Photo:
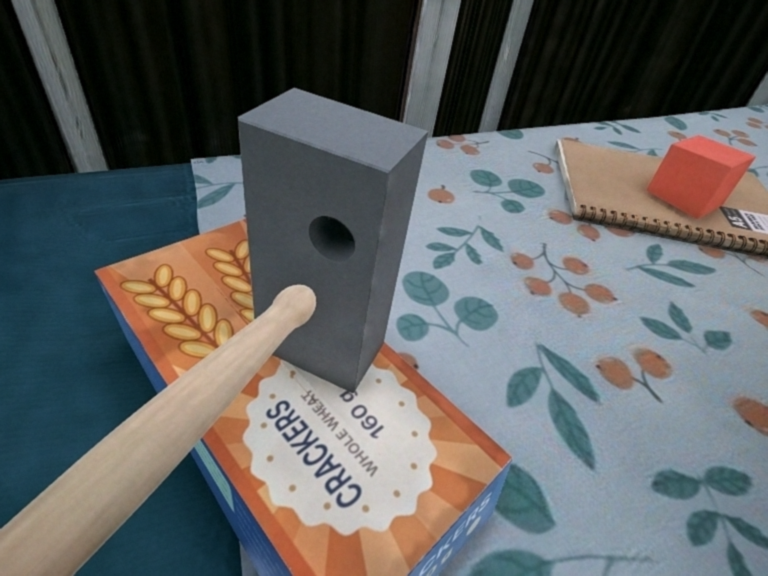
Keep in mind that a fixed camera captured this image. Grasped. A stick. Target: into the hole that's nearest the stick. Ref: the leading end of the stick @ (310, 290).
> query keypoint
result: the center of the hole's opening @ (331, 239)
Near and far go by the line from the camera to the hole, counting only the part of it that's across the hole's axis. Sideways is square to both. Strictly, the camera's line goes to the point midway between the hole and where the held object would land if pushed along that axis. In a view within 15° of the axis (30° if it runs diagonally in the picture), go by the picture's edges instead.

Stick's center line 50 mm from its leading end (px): (171, 423)
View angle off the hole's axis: 45°
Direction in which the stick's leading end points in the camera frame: [0.55, -0.61, 0.57]
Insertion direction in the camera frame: [0.41, -0.59, 0.70]
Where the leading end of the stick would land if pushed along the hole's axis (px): (340, 256)
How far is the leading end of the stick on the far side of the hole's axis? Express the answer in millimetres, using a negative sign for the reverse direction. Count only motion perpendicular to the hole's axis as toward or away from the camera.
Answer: 3
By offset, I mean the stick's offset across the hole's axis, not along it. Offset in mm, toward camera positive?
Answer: -3 mm
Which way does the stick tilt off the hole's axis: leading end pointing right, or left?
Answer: Right
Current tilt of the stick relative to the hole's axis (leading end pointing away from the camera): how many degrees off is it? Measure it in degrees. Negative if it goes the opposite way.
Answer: -11
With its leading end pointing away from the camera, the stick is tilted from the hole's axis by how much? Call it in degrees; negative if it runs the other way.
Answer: -11
